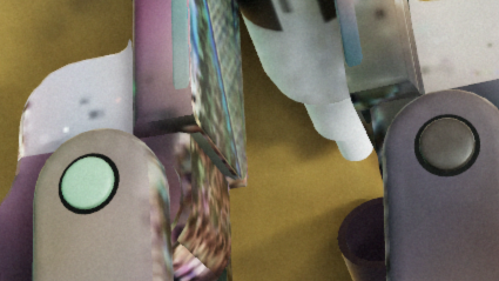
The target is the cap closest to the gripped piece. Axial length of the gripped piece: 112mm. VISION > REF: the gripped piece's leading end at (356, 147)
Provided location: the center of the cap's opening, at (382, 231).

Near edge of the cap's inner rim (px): (391, 258)
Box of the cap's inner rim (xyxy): [346, 202, 418, 260]
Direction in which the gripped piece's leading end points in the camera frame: [0.20, 0.67, 0.72]
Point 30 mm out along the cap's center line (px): (336, 90)
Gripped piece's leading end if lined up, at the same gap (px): (360, 164)
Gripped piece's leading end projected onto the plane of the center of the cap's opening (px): (378, 214)

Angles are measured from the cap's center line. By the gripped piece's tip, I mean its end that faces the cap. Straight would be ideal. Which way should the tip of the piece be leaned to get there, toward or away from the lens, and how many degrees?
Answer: Toward the lens, 9°

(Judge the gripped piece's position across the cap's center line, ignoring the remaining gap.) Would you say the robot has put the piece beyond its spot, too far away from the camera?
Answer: Yes

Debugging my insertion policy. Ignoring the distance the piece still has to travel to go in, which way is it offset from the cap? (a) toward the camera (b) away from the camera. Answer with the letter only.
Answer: b
